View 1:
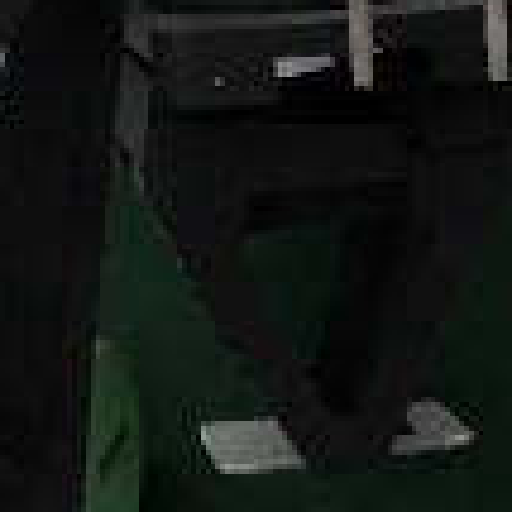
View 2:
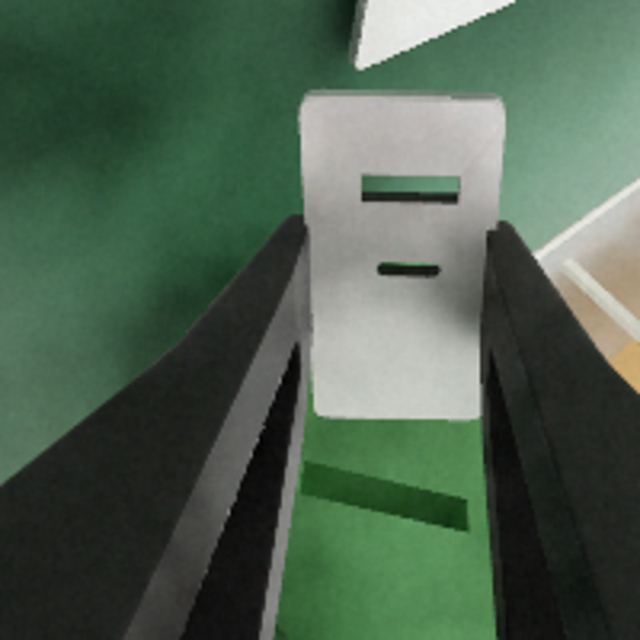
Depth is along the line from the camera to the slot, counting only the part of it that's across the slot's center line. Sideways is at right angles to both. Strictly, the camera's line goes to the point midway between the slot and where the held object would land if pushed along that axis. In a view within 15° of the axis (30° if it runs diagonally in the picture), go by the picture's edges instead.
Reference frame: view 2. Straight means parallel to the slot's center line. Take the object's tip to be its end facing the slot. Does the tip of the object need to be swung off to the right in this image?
No.
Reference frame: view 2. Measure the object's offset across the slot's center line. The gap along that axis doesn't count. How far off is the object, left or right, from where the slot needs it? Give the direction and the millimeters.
4.2 mm left
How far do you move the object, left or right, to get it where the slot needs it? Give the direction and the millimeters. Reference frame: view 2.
4.2 mm right
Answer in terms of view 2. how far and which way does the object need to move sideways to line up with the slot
4.2 mm right
